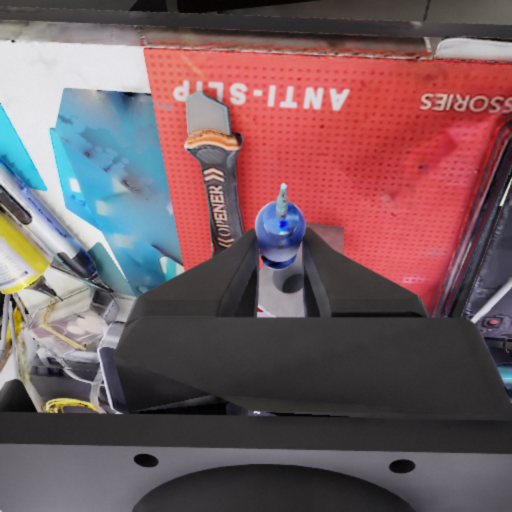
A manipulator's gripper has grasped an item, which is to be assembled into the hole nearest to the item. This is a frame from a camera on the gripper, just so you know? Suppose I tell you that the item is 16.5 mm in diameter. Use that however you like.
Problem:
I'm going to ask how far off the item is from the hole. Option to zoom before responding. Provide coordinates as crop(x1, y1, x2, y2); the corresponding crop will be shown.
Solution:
crop(170, 160, 340, 330)
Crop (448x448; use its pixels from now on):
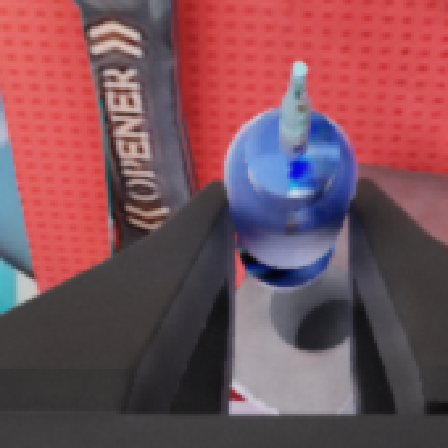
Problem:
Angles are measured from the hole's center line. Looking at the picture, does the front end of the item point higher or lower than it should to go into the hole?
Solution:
higher
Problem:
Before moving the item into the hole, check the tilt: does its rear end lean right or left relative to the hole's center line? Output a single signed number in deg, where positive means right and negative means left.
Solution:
12
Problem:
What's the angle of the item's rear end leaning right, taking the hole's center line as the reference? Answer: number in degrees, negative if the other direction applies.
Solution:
12
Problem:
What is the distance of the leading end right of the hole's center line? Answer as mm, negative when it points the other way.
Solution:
-1.7
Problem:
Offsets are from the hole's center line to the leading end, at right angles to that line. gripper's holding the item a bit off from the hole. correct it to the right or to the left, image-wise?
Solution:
to the right
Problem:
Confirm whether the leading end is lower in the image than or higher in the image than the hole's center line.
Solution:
higher
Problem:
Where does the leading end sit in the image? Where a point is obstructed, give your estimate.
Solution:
[284, 243]
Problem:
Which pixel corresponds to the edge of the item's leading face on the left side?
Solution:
[237, 246]
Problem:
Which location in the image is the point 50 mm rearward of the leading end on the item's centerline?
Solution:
[288, 198]
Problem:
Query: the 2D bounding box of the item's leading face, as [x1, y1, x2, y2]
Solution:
[237, 196, 332, 291]
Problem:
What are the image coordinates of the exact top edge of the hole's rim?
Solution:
[314, 262]
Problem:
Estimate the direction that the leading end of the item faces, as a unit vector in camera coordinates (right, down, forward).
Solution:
[0.04, 0.11, 0.99]
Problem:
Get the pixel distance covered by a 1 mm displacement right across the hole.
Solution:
5.4
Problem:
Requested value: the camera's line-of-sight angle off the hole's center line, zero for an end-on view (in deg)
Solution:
21°
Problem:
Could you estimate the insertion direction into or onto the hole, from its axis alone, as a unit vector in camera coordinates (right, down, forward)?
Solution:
[0.26, 0.34, 0.91]
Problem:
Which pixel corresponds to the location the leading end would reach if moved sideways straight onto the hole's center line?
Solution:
[295, 273]
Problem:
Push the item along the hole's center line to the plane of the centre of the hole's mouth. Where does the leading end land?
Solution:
[306, 278]
